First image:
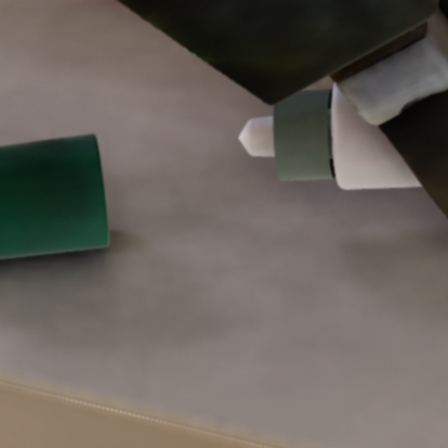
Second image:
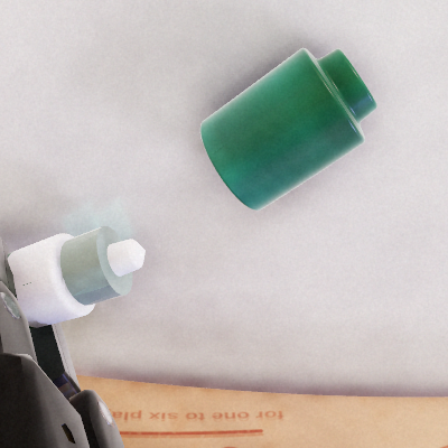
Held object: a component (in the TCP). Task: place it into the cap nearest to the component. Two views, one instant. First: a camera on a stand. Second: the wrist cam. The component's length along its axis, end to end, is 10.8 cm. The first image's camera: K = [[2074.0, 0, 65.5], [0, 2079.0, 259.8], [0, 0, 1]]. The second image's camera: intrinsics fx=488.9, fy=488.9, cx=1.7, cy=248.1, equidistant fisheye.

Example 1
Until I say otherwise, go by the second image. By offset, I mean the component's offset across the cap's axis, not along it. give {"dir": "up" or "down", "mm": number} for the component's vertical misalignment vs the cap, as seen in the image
{"dir": "down", "mm": 4.6}
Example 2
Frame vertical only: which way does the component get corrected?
Toward the top
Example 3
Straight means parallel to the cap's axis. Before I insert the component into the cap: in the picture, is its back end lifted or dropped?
Lifted
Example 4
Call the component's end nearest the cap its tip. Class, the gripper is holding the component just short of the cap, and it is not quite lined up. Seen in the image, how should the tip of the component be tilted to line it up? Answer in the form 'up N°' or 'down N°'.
up 12°
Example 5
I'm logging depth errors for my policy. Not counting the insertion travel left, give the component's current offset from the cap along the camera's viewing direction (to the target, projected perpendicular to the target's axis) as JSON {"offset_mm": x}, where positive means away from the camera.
{"offset_mm": -3.4}
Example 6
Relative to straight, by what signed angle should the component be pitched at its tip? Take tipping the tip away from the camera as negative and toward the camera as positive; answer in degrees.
+9°
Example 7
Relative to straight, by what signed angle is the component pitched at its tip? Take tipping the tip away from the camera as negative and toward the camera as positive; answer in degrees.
-9°
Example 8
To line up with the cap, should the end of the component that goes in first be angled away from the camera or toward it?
toward
